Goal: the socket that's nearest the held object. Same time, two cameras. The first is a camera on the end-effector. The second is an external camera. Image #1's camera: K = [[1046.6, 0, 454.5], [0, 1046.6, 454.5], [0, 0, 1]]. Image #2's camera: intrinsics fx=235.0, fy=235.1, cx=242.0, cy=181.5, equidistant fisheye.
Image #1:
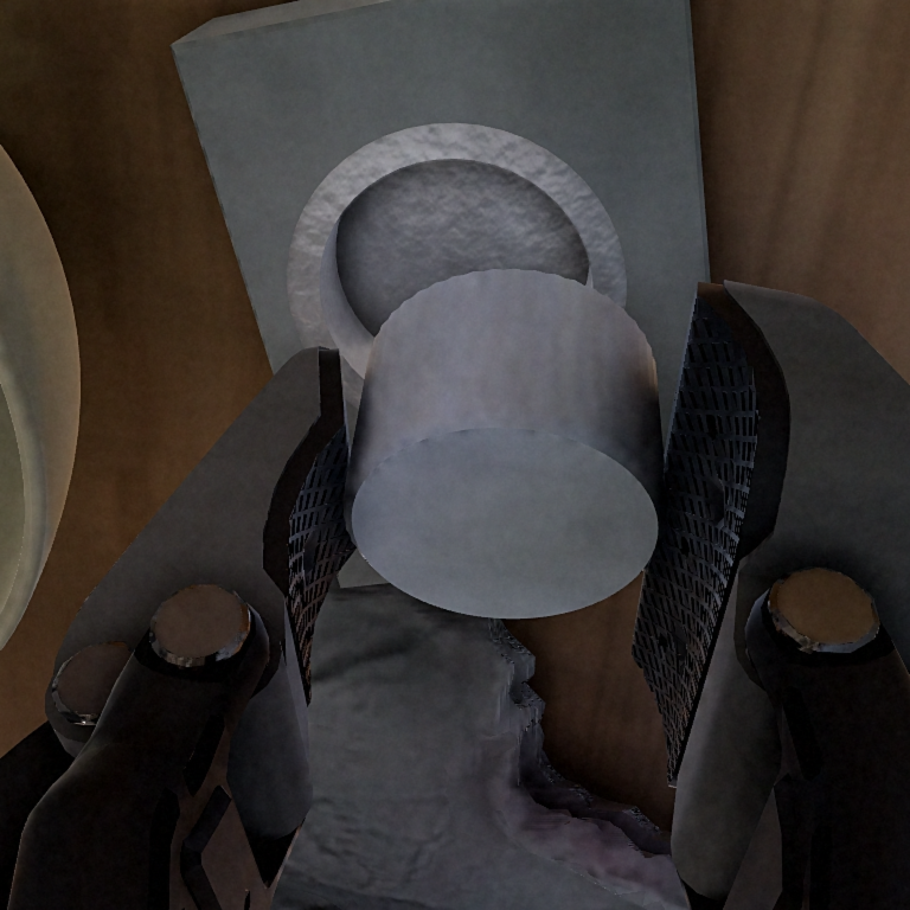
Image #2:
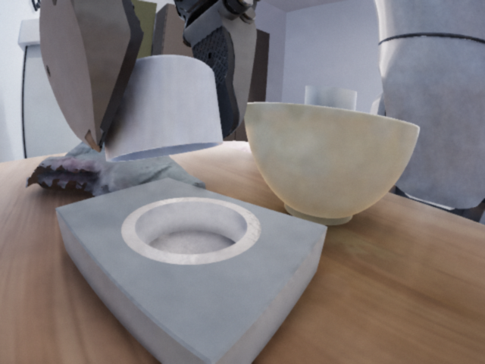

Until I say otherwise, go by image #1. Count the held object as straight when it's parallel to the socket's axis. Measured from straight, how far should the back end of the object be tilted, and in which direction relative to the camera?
16°, toward the camera
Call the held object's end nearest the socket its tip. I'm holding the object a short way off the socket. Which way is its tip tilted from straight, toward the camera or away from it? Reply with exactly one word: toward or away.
toward
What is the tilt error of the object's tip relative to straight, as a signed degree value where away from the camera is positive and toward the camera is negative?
-16°
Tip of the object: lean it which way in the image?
Right
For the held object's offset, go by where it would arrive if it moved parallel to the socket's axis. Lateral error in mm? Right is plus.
9.0 mm
